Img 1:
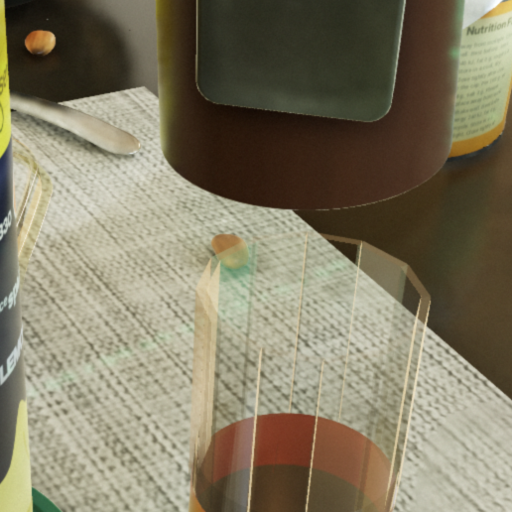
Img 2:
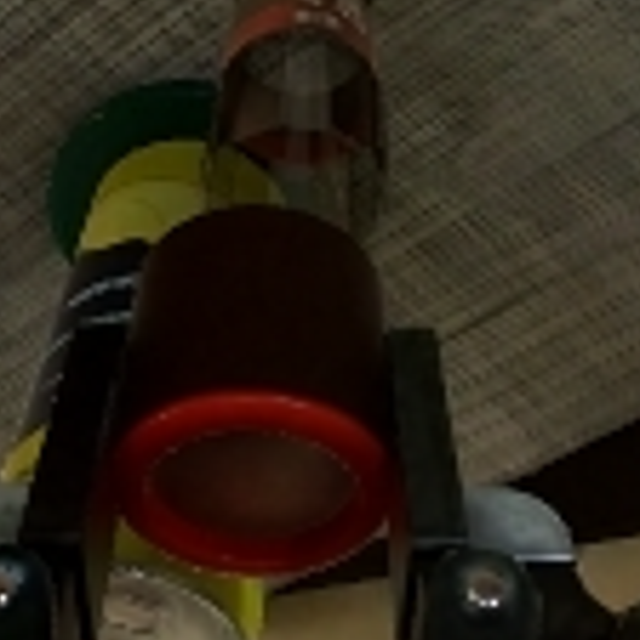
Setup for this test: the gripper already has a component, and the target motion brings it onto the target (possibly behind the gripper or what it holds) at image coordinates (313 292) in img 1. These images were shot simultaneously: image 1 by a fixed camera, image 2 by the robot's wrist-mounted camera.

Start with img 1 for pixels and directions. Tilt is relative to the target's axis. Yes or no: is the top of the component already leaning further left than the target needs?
yes

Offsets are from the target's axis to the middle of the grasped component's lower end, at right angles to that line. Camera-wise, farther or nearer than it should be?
Farther

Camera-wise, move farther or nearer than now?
Nearer

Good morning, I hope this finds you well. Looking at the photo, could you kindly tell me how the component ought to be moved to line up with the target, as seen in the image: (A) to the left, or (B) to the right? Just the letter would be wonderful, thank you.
B

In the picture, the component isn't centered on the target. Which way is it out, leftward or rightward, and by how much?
Leftward, 3 mm
